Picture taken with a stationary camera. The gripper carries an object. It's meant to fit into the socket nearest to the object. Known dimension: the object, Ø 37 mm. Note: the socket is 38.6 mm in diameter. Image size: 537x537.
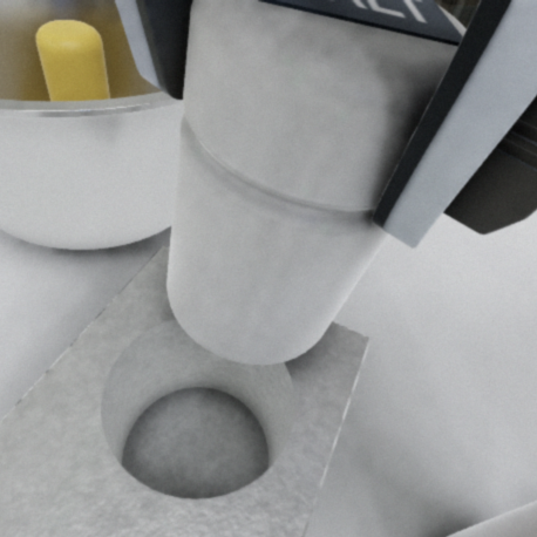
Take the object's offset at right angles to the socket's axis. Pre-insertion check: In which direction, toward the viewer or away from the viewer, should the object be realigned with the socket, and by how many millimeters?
Toward the viewer, 22 mm
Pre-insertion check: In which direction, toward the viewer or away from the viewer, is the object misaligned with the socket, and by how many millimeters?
Away from the viewer, 22 mm
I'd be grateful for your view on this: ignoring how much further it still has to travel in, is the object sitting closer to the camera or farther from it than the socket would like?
farther
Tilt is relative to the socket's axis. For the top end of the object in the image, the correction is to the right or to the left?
left
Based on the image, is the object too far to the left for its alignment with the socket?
No
